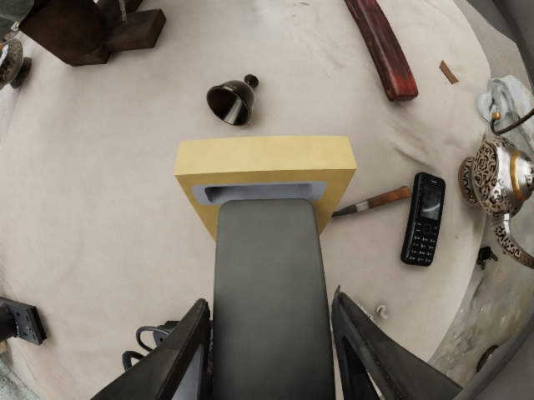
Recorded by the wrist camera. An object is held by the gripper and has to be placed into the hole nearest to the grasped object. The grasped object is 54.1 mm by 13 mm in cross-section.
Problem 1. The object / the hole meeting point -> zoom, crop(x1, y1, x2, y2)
crop(140, 100, 440, 400)
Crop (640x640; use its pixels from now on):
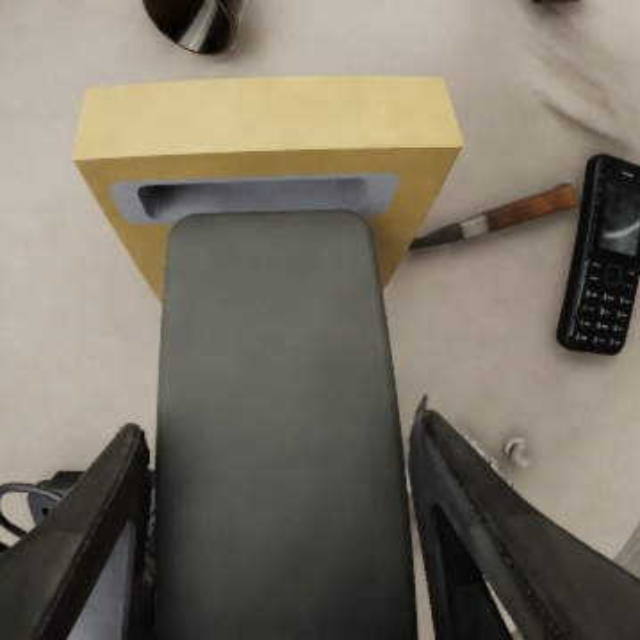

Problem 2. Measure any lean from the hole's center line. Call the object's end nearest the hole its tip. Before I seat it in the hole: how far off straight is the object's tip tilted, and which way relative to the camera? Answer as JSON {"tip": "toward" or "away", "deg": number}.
{"tip": "away", "deg": 5}

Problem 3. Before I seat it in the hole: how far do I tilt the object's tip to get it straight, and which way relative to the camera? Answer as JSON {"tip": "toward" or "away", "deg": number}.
{"tip": "toward", "deg": 5}

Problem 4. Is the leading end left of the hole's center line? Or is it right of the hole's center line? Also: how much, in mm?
Right, 4.0 mm

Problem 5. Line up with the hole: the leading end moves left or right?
Left

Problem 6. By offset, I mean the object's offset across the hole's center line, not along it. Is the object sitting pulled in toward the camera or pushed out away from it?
Pushed out away from the camera, 7.6 mm.

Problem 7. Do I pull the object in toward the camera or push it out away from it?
Pull it in toward the camera, 7.6 mm.
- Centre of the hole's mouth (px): (253, 200)
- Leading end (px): (269, 219)
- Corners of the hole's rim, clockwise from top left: (133, 186), (372, 177), (361, 213), (149, 220)
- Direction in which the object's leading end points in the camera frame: [-0.04, -0.83, 0.55]
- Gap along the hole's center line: 1.9 mm
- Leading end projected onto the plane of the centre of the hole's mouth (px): (269, 213)
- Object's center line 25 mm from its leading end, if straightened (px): (272, 307)
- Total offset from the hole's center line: 8.6 mm
